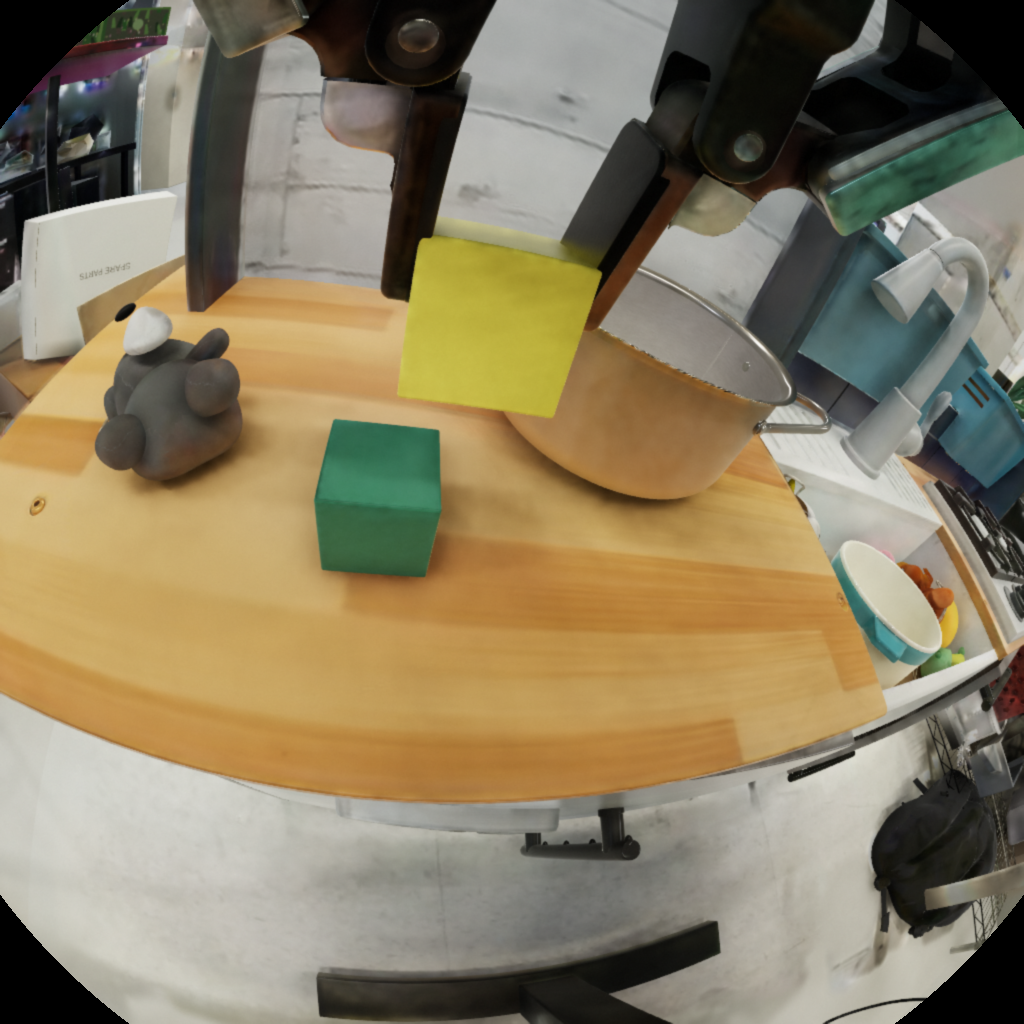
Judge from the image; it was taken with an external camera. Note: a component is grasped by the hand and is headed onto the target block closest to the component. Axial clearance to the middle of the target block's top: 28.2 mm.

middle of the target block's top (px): [382, 460]
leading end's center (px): [474, 373]
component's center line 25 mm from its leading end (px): [501, 257]
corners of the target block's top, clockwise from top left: [332, 417], [440, 428], [442, 512], [312, 500]
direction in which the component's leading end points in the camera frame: [-0.23, 0.71, 0.66]
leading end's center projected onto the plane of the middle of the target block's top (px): [448, 469]
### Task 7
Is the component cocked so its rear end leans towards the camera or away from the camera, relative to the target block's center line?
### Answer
away
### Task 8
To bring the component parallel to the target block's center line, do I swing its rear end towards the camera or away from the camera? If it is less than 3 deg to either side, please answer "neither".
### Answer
towards
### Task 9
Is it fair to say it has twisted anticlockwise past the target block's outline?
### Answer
No
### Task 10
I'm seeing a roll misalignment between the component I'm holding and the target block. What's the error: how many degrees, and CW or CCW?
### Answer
3° CW
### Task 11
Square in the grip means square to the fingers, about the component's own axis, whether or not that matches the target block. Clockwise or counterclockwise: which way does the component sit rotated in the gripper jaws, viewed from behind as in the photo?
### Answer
Clockwise
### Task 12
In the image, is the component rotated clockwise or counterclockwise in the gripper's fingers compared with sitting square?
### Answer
clockwise
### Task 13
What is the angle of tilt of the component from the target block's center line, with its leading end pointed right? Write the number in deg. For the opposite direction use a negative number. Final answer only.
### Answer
2
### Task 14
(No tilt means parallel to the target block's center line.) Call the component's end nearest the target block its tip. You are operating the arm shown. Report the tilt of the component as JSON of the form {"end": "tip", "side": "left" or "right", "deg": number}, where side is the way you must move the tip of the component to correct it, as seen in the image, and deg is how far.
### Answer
{"end": "tip", "side": "left", "deg": 2}
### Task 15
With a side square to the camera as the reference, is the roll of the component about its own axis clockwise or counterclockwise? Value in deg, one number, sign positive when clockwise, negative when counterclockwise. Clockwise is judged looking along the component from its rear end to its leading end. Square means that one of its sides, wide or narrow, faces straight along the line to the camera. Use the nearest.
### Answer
-7
